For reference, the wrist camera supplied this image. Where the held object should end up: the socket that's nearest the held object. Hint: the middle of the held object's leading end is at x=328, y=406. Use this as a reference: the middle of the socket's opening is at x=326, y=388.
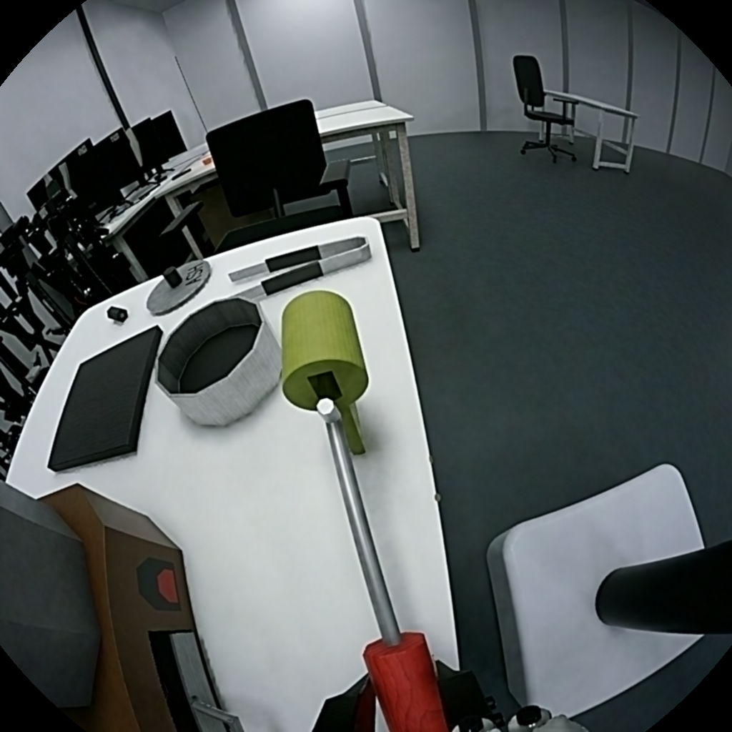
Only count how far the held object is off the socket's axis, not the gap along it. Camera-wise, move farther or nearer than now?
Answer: Nearer
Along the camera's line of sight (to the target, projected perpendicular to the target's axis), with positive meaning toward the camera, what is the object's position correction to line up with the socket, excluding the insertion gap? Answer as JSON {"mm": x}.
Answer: {"mm": 2.9}
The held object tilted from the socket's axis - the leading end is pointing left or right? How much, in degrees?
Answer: 4° left
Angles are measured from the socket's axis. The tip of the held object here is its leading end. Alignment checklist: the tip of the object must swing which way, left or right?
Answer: right
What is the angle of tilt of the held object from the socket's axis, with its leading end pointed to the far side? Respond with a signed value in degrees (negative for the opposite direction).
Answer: -9
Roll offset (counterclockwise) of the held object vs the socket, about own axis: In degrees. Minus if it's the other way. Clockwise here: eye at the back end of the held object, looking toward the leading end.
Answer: -1
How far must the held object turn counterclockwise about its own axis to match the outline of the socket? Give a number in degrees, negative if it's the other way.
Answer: +1
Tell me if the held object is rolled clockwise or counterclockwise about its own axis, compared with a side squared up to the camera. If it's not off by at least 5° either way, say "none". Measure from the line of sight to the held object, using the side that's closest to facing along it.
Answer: Counterclockwise
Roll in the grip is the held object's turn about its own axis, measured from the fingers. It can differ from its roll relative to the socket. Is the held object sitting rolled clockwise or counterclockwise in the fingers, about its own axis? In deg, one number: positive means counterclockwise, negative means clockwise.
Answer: +1
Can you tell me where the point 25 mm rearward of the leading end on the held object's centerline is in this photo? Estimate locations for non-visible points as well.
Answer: x=341, y=461
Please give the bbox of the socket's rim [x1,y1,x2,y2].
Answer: [307, 370, 341, 401]
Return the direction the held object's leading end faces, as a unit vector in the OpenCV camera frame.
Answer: [-0.25, -0.83, 0.50]
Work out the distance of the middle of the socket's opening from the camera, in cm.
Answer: 14.0 cm
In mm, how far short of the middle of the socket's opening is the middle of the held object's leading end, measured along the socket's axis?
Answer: 7.8 mm
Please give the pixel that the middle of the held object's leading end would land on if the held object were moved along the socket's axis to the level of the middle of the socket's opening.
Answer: x=326, y=392
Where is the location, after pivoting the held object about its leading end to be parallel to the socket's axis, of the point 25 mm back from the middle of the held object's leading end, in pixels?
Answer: x=336, y=459
